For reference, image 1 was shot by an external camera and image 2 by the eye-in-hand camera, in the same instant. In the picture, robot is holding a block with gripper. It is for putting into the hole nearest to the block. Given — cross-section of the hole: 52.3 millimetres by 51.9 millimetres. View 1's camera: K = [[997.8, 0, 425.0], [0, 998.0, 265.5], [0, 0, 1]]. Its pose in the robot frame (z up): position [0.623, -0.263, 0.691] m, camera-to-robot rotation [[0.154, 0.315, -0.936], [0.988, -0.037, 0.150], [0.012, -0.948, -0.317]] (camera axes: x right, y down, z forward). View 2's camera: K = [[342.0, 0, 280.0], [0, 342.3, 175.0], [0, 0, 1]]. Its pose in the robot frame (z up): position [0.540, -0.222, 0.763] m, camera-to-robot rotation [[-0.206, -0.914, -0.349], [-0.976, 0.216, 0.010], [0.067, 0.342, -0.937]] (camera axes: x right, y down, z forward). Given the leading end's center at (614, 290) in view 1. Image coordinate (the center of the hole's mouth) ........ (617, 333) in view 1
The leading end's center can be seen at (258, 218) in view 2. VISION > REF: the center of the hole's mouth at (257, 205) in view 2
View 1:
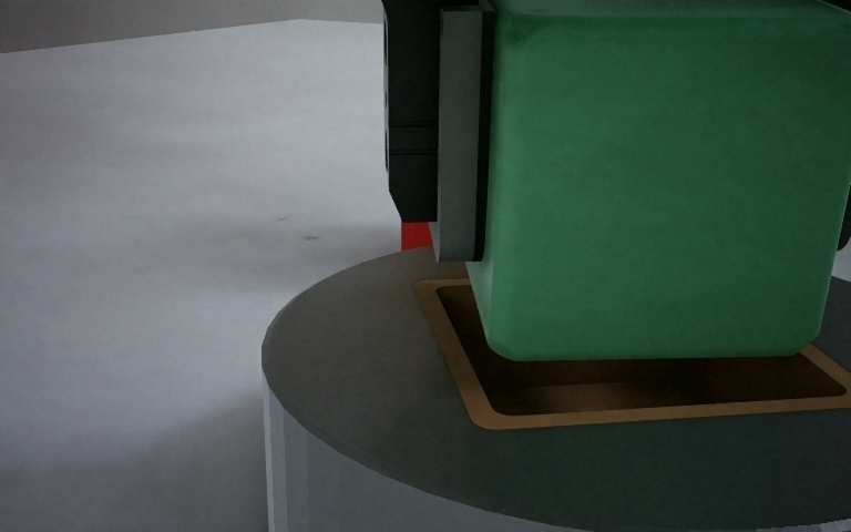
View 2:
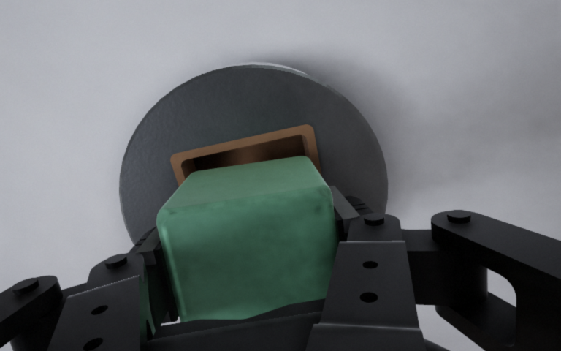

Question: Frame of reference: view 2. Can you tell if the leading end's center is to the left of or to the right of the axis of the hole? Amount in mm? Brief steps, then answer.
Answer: Leading end at (258, 218), hole at (257, 205)
Gap along the axis ≈ 6.2 mm
Pushed straight in, it lands at (258, 211)
Its miss has a component of 1.0 px right
Scale that way ≈ 2.34 px/mm
Offset = 1.0 / 2.34 = 0.4 mm
Final answer: right, 0.4 mm
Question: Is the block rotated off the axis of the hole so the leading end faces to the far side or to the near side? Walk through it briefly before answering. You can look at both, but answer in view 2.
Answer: Leading end at (258, 218)
30 mm back along its center line: (257, 252)
If it were straight, that would be at (259, 260)
The difference has a component of 8.0 px to the near side
At about 2.61 px/mm, that's 8.0 / 2.61 = 3.1 mm
Its rear end leans asin(3.1 / 30) = 6° that way, so its leading end points to the far side
Final answer: far side
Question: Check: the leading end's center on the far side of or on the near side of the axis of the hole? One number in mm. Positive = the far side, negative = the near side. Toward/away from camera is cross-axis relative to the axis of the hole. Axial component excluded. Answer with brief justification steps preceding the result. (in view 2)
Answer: View 2: leading end at (258, 218), hole at (257, 205)
View 1: leading end at (614, 290), hole at (617, 333)
Let g be the gap along the axis, d the offset away from view 2's camera, and s the offset to the right in view 2
s ≈ 0.4 mm
In view 2 it looks 5.6 mm out along the axis: 0.42 g + 0.91 d = 5.6
In view 1 it looks 7.0 mm out along the axis: 0.93 g + 0.37 d - 0.05 s = 7.0
Solving: g = 6.2 mm, d = 3.3 mm
Final answer: +3.3
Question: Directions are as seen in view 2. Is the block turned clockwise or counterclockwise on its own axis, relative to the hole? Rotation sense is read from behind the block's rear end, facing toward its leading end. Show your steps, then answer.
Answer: Across its leading end, its midline runs from (201, 227) to (314, 210)
Matched to the hole, that would run from (202, 231) to (314, 206)
So it's rolled about 4° clockwise
Final answer: clockwise
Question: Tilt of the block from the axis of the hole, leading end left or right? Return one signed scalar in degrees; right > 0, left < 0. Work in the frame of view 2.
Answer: +1
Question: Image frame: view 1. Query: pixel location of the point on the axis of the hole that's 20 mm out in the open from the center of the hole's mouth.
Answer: (626, 214)
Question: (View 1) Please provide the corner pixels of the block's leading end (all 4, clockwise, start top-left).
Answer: (455, 235), (707, 233), (817, 361), (491, 367)
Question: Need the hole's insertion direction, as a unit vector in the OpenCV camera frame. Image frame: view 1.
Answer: [-0.01, 0.95, 0.32]
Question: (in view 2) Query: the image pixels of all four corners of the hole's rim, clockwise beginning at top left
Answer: (179, 161), (305, 133), (326, 243), (214, 268)
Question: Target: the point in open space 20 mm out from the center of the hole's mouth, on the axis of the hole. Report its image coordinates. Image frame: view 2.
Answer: (257, 227)
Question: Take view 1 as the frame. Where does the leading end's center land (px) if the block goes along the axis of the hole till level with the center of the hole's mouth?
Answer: (612, 326)
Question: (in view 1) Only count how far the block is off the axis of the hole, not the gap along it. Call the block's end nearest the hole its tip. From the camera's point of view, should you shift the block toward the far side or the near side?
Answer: The near side
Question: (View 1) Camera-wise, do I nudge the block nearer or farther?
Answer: nearer
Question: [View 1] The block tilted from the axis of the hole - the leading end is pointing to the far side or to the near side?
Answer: far side
